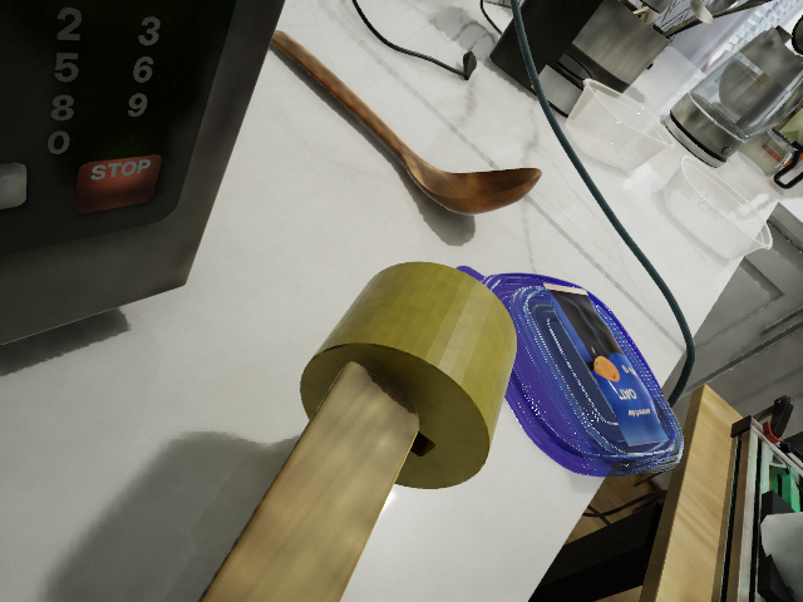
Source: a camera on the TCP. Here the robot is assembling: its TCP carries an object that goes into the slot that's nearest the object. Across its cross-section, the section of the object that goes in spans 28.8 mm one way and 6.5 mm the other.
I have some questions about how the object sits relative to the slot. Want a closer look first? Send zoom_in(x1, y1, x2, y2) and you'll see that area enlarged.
zoom_in(120, 132, 590, 602)
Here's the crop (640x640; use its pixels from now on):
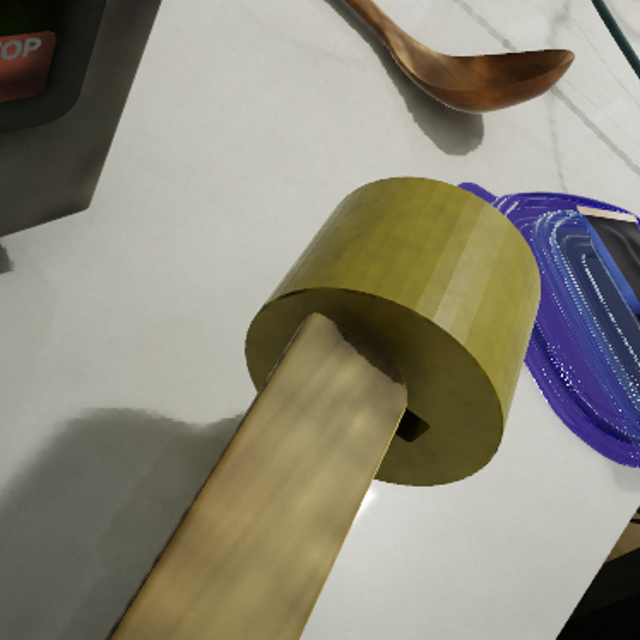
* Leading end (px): (363, 348)
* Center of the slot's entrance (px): (366, 397)
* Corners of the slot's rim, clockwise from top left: (320, 347), (432, 426), (409, 444), (302, 368)
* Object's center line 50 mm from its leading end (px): (256, 537)
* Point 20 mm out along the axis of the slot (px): (334, 462)
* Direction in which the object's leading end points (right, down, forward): [0.34, -0.51, 0.79]
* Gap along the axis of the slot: 2.7 mm
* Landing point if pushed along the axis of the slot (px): (368, 340)
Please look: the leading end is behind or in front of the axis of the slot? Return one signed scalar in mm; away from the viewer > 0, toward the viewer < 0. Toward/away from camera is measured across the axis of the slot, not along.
-18.8
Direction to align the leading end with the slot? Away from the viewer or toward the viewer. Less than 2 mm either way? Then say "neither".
Away
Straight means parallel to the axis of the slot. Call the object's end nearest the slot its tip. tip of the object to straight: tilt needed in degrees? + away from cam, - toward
-3°
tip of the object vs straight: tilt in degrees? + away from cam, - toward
+3°
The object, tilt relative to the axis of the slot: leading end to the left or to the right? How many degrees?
Right, 1°
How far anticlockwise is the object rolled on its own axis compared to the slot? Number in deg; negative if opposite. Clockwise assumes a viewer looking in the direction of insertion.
-1
